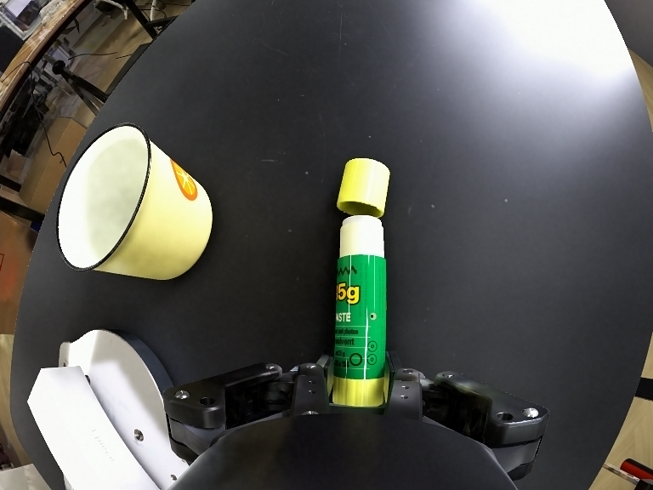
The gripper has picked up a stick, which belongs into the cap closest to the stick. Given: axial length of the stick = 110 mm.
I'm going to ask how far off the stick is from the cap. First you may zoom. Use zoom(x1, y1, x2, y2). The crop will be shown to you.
zoom(250, 170, 470, 390)
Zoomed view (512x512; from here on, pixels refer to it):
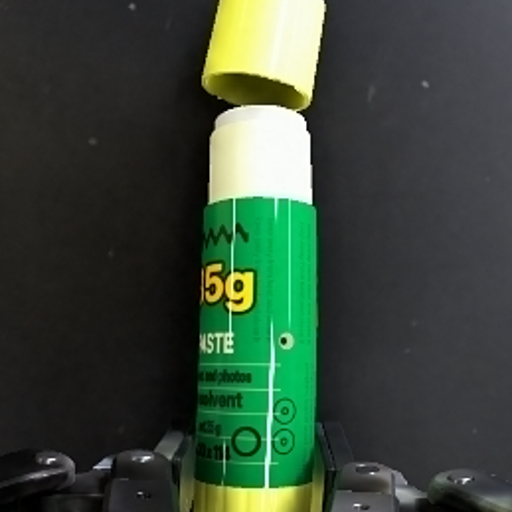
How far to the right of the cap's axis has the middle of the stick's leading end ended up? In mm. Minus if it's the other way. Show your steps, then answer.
Leading end at [260, 121], cap at [255, 93]
Gap along the axis ≈ 6.7 mm
Pushed straight in, it lands at [264, 99]
Its miss has a component of 9.9 px to the right
Scale that way ≈ 3.65 px/mm
Offset = 9.9 / 3.65 = 2.7 mm
=> 2.7
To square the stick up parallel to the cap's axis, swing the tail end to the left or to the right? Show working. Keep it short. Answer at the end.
Leading end at [260, 121]
50 mm back along its center line: [258, 306]
If it were straight, that would be at [223, 303]
The difference has a component of 34.7 px to the right
At about 3.87 px/mm, that's 34.7 / 3.87 = 9.0 mm
Its tail end leans asin(9.0 / 50) = 10° that way, so its leading end points to the left
=> left
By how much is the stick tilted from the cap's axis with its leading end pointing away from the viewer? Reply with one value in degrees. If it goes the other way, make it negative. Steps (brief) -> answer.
If it were straight, the stick would be seen about 73° from end-on
It's seen about 68° from end-on
Its tail end leans 73 - 68 = 5° toward the viewer, so its leading end points away from the viewer
=> 5
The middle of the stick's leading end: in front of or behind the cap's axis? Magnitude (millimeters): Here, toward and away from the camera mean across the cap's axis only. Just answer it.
3.2 mm behind
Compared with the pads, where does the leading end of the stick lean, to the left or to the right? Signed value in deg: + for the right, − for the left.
-2
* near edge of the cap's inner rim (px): [258, 75]
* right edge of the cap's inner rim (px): [305, 103]
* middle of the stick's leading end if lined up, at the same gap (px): [250, 116]
